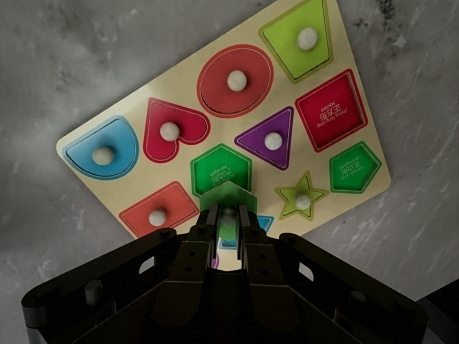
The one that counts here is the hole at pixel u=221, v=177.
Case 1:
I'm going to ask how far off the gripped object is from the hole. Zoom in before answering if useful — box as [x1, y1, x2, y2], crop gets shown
[120, 130, 290, 300]
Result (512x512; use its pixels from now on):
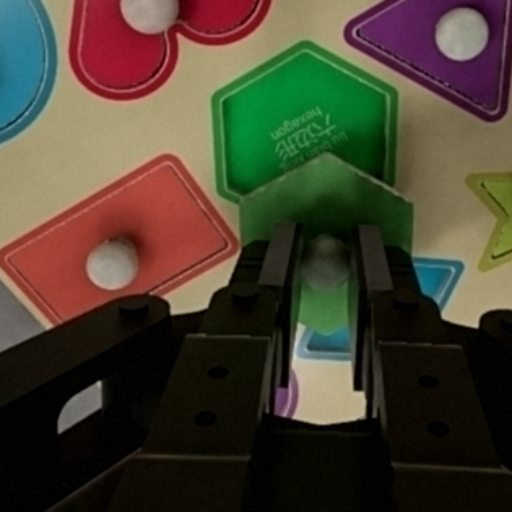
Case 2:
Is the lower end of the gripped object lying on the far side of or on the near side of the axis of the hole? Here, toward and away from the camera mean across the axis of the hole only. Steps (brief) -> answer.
Leading end at [326, 244], hole at [306, 142]
Gap along the axis ≈ 18.3 mm
Pushed straight in, it lands at [320, 212]
Its miss has a component of 71.4 px to the far side
Scale that way ≈ 3.26 px/mm
Offset = 71.4 / 3.26 = 21.9 mm
Final answer: Far side
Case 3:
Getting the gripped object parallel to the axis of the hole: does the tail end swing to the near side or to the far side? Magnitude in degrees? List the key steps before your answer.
If it were straight, the gripped object would be seen about 30° from end-on
It's seen about 26° from end-on
Its tail end leans 30 - 26 = 4° to the near side, so its leading end points to the far side
Final answer: Far side, 4°
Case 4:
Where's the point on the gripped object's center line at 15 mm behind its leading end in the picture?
[325, 272]
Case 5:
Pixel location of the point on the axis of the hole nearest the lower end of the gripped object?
[311, 167]
